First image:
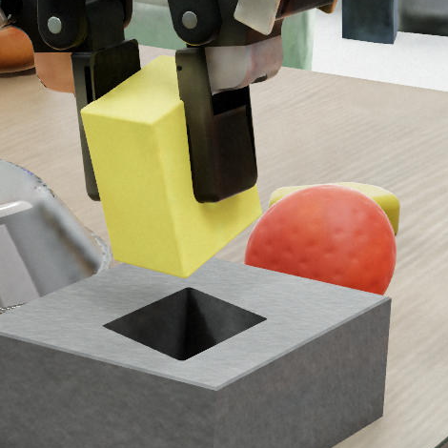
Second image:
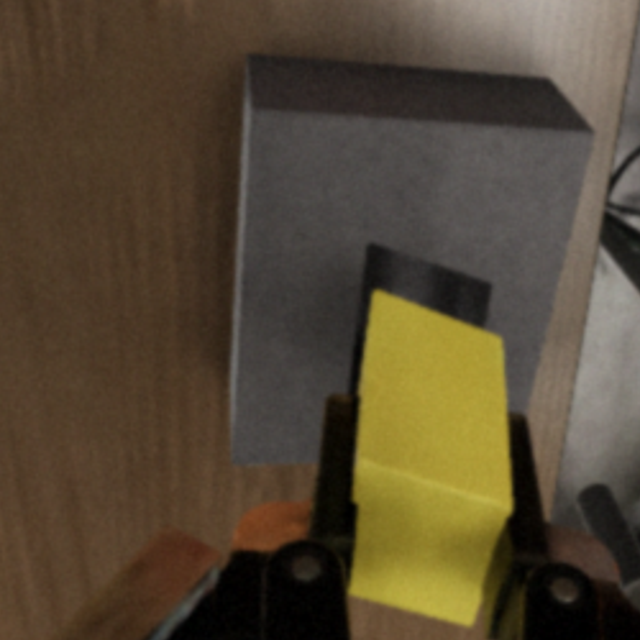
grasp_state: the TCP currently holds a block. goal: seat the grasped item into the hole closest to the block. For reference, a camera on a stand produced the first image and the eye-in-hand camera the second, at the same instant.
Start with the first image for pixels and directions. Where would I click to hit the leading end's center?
[189, 238]
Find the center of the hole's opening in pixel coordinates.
[185, 322]
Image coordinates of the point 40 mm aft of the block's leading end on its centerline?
[156, 88]
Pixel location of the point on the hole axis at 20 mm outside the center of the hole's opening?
[189, 245]
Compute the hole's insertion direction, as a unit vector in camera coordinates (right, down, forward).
[-0.04, 0.96, 0.26]
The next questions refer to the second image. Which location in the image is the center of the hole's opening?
[419, 341]
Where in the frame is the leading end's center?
[425, 379]
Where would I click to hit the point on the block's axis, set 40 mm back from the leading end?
[421, 551]
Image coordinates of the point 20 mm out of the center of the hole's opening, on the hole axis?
[435, 397]
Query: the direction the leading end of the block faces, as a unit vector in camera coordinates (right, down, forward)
[-0.01, -0.65, 0.76]
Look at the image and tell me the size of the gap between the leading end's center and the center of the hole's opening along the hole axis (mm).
20.2 mm
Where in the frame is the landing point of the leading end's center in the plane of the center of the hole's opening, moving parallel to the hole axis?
[408, 324]
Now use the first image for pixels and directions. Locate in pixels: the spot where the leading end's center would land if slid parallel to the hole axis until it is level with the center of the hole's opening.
[185, 315]
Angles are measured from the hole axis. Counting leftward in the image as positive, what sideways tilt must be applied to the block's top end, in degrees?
-14.1°
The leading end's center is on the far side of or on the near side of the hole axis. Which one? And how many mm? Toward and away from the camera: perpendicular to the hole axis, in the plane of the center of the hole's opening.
Far side, 5.7 mm
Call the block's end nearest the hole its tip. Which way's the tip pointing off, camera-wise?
Away from the camera.
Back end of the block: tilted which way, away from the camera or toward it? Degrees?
Toward the camera, 4.7°
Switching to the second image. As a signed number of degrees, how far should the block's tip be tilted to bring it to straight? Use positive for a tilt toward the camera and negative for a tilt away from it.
-7.0°
